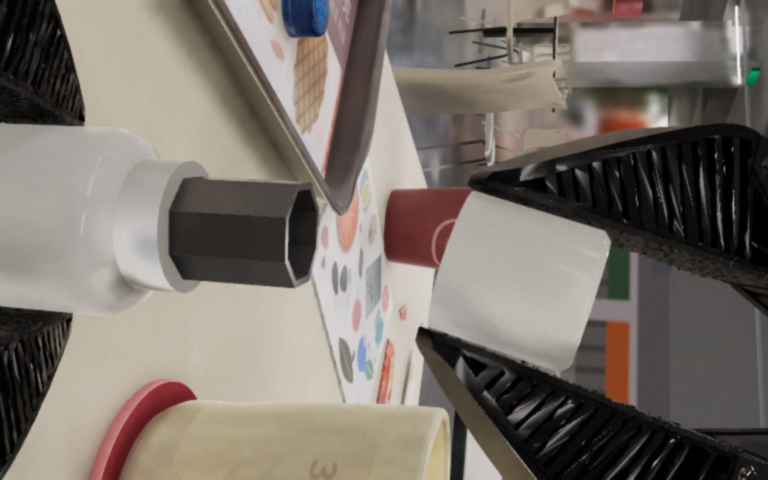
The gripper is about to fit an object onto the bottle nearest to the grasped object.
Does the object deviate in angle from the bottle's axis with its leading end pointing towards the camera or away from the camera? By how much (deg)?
0°

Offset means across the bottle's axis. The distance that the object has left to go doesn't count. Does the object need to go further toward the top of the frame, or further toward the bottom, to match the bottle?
Further toward the top

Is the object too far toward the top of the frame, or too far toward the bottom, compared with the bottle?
Too far toward the bottom

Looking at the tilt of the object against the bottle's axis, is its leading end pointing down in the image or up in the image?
Up
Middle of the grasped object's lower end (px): [452, 259]
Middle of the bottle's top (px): [303, 234]
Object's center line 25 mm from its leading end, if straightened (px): [588, 268]
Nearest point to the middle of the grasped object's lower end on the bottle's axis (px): [453, 244]
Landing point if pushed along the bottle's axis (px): [301, 249]
